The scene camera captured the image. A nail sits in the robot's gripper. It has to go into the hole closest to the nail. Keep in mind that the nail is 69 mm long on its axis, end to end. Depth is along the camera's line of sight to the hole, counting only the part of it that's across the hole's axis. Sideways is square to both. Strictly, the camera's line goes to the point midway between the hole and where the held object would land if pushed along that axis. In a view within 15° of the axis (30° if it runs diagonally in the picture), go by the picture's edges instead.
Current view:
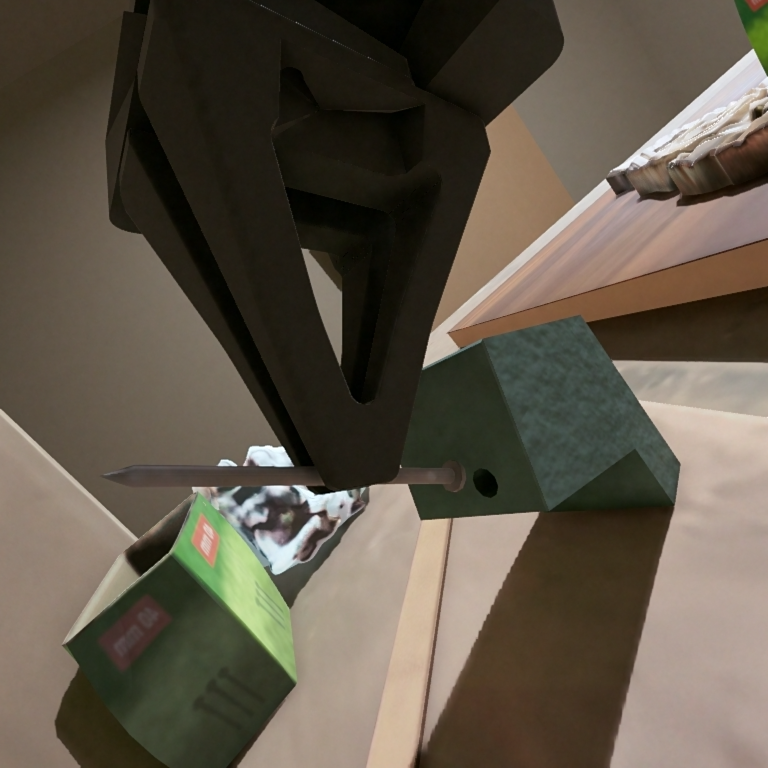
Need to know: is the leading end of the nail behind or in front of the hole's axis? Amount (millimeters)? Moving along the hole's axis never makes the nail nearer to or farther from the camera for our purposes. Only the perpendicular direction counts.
in front, 4 mm

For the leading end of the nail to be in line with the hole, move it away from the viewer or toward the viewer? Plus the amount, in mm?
away, 4 mm
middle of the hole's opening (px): x=485, y=483
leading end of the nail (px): x=454, y=475
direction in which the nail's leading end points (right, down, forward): [0.81, 0.11, 0.58]
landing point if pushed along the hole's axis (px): x=486, y=459
